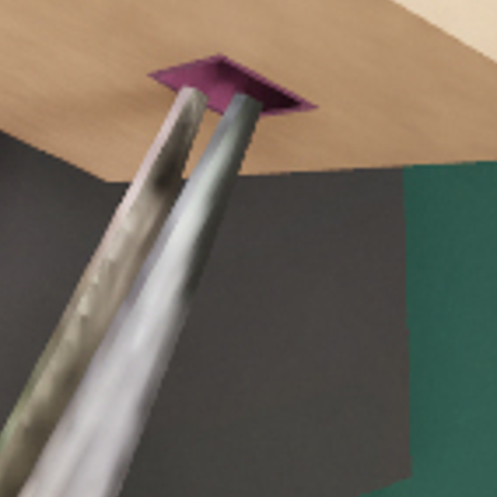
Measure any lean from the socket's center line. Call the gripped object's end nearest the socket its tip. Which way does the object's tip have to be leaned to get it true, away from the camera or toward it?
Away

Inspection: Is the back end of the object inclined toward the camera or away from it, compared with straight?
The back end is inclined 6° away from the camera.

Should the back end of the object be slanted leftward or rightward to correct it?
It should be slanted rightward.

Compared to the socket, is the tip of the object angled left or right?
Right.

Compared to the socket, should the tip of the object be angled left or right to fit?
Left.
